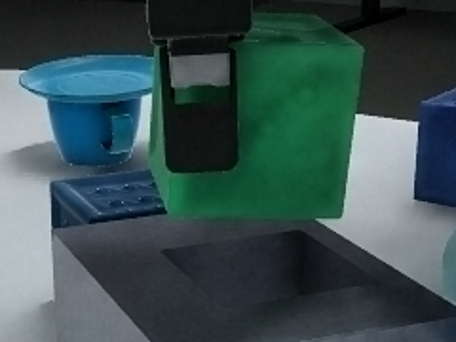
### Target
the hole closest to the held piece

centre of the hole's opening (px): [265, 265]
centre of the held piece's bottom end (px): [239, 191]
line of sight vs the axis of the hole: 69°
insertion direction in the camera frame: [0.03, 0.94, 0.33]
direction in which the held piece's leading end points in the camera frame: [-0.05, 0.94, 0.35]
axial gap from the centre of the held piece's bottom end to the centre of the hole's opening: 26.0 mm
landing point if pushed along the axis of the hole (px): [238, 266]
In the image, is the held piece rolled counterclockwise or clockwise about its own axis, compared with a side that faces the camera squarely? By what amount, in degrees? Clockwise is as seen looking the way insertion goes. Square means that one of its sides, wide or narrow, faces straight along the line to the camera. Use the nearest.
12° counterclockwise
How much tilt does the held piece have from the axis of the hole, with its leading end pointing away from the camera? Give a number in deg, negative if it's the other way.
+1
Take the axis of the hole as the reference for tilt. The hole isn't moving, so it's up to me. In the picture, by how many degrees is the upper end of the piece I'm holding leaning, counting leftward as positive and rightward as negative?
-4°
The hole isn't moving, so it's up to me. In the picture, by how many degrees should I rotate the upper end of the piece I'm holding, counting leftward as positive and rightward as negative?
4°
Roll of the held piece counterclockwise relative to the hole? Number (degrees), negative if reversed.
-14
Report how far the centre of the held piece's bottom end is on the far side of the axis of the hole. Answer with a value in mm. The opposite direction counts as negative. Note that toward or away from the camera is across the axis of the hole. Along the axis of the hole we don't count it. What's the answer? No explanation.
-1.2
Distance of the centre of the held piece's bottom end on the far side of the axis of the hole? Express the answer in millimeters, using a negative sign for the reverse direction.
-1.2
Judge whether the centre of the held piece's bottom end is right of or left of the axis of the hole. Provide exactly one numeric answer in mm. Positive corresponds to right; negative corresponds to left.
-8.8
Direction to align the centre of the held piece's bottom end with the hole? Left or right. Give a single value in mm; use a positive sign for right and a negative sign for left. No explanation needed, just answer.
+8.8
